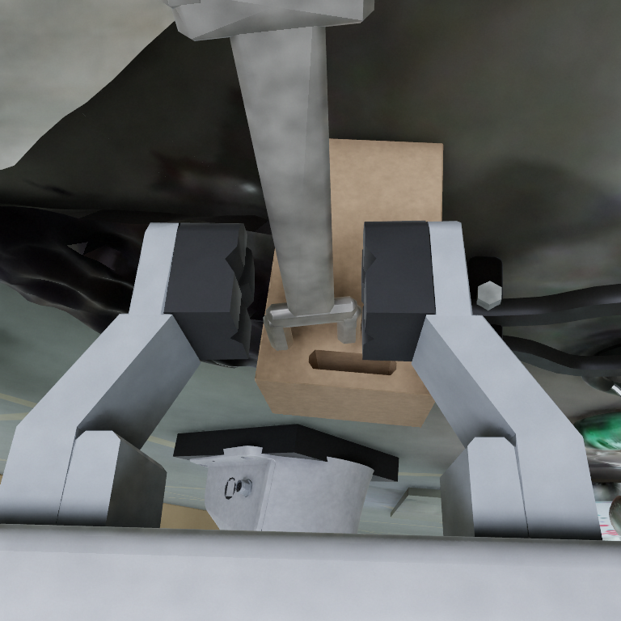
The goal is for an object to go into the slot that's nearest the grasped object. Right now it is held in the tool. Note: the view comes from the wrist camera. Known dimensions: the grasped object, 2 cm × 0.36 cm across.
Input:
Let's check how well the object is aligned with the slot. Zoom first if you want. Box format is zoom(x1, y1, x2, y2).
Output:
zoom(140, 150, 460, 470)
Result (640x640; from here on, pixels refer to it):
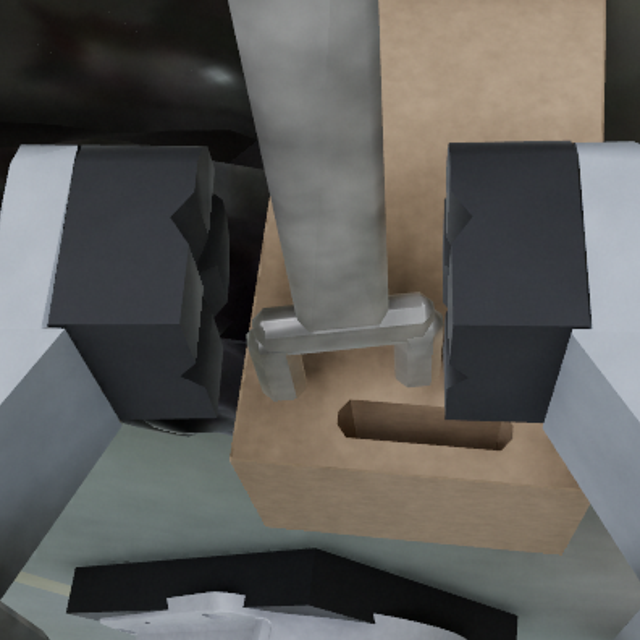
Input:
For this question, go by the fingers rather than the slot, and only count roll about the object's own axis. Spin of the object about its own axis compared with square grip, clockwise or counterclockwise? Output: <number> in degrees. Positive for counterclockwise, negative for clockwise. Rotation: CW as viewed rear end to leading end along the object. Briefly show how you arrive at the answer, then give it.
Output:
Across its leading end, its midline runs from (263, 391) to (438, 373)
Square in the fingers, that would run from (263, 381) to (439, 383)
So it's rolled about 7° counterclockwise
Answer: 7
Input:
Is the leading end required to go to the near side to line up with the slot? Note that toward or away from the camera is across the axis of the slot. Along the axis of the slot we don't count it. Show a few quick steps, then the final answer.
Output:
Leading end at (351, 382), slot at (424, 424)
Gap along the axis ≈ 11.3 mm
Pushed straight in, it lands at (356, 414)
Its miss has a component of 15.0 px to the far side
Scale that way ≈ 7.8 px/mm
Offset = 15.0 / 7.8 = 1.9 mm
Answer: yes
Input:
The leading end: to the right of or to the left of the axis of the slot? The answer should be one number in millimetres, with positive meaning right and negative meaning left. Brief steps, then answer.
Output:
Leading end at (351, 382), slot at (424, 424)
Gap along the axis ≈ 11.3 mm
Pushed straight in, it lands at (356, 414)
Its miss has a component of 67.3 px left
Scale that way ≈ 8.18 px/mm
Offset = 67.3 / 8.18 = 8.2 mm
Answer: -8.2
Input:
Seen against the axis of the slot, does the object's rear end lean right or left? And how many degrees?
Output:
1 degree right
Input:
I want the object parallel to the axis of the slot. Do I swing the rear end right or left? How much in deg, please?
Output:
1 degree left
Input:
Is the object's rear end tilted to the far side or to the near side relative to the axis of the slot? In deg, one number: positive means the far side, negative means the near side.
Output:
1
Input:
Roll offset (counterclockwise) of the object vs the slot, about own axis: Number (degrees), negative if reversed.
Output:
11
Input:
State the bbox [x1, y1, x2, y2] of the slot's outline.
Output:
[335, 398, 513, 451]
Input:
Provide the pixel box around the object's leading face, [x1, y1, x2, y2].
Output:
[263, 360, 439, 404]
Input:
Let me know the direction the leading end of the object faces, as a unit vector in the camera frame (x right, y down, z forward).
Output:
[0.05, 0.41, 0.91]
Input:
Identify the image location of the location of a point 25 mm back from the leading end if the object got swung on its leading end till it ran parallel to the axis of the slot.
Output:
(336, 288)
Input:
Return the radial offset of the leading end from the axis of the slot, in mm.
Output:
8.4
